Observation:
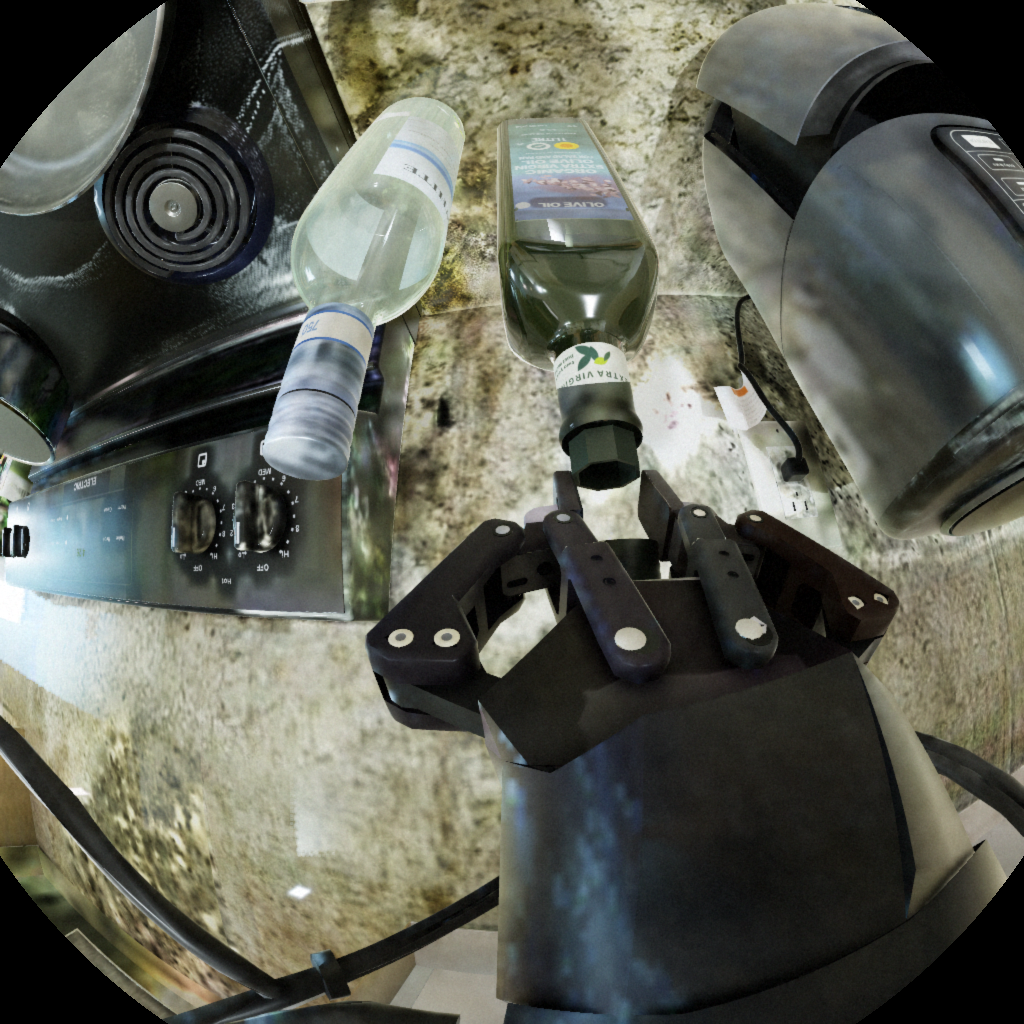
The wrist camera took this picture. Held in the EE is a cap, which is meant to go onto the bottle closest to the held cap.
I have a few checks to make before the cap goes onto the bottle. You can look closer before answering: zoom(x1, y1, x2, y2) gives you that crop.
zoom(500, 400, 680, 580)
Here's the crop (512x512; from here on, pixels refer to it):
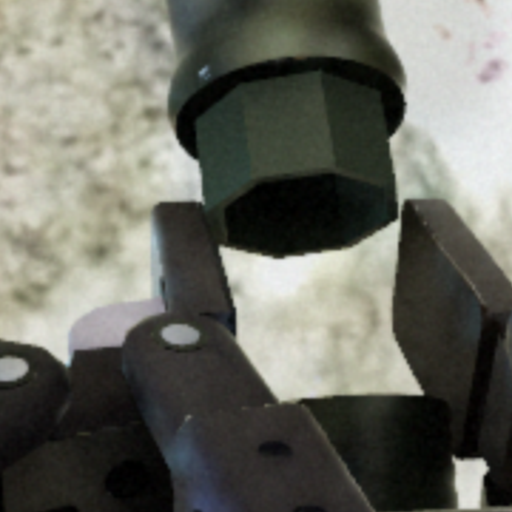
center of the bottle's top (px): (304, 216)
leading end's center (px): (330, 415)
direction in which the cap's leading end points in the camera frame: [-0.03, -0.97, 0.24]
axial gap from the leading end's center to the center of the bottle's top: 22.8 mm
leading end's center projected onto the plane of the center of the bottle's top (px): (311, 254)

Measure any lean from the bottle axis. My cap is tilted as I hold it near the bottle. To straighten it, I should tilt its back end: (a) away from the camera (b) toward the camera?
b

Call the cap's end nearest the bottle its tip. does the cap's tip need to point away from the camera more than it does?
yes

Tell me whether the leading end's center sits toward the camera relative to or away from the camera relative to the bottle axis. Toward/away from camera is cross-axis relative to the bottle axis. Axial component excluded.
away

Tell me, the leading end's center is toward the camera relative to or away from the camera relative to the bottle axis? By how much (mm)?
11.9 mm away
